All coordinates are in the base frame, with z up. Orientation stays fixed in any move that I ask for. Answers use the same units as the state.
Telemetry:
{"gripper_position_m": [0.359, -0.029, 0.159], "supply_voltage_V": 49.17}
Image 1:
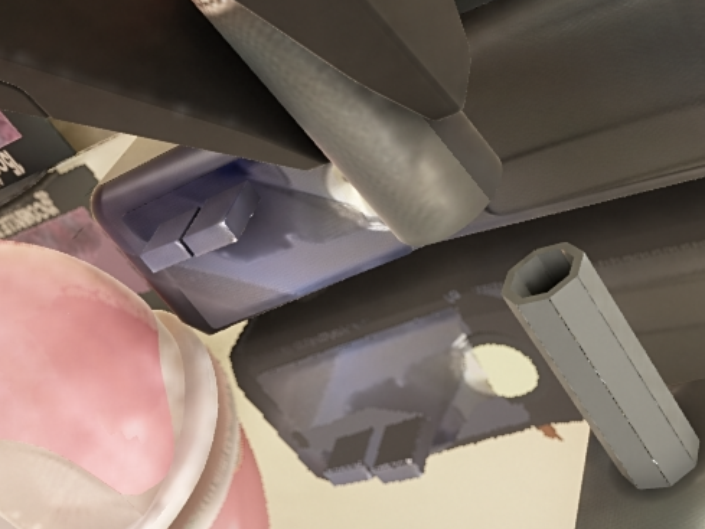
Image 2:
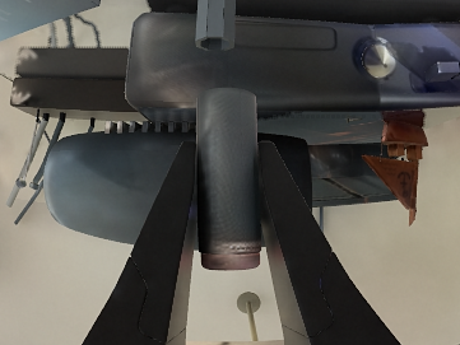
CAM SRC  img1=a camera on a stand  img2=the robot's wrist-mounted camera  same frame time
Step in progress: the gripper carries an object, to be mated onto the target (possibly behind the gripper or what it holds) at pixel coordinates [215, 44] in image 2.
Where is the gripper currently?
[0.359, -0.029, 0.159]
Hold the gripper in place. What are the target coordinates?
[0.359, -0.029, 0.159]
